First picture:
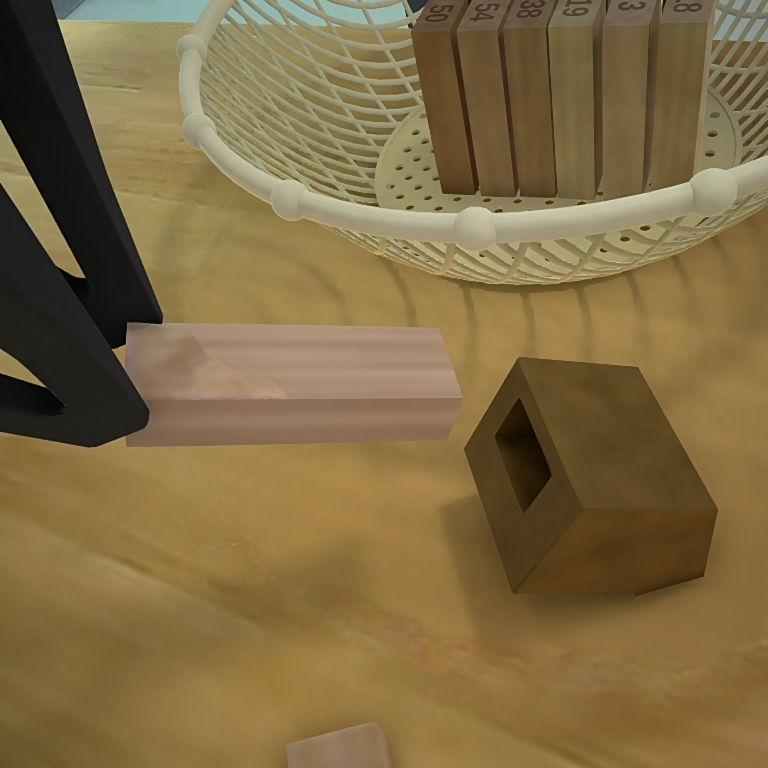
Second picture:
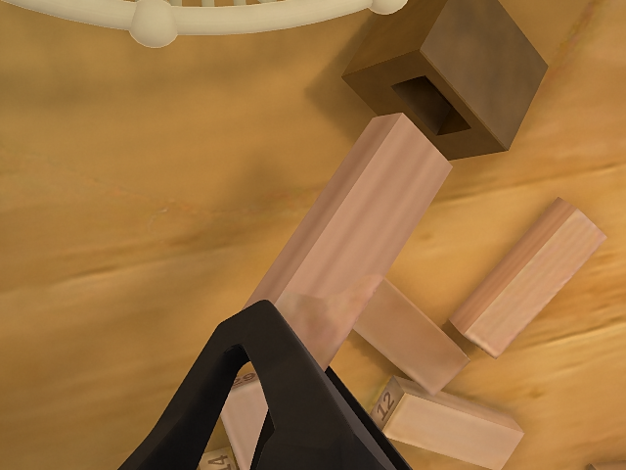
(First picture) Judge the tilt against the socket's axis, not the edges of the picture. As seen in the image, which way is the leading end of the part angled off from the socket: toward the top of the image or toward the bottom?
top
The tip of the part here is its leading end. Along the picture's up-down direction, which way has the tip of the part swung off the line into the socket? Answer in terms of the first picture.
Upward
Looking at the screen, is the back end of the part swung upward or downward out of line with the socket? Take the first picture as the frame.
downward
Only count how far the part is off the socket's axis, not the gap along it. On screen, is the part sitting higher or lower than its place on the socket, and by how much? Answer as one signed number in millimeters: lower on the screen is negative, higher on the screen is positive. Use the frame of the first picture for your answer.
+15.2 mm
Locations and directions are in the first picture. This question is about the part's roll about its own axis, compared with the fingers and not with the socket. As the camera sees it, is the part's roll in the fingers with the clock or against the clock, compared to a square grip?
against the clock
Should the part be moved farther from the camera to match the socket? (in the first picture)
Yes
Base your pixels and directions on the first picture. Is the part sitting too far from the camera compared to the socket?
No
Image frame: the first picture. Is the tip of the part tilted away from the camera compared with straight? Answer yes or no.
no
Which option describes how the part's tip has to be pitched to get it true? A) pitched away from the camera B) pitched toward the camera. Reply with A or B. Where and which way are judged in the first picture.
A
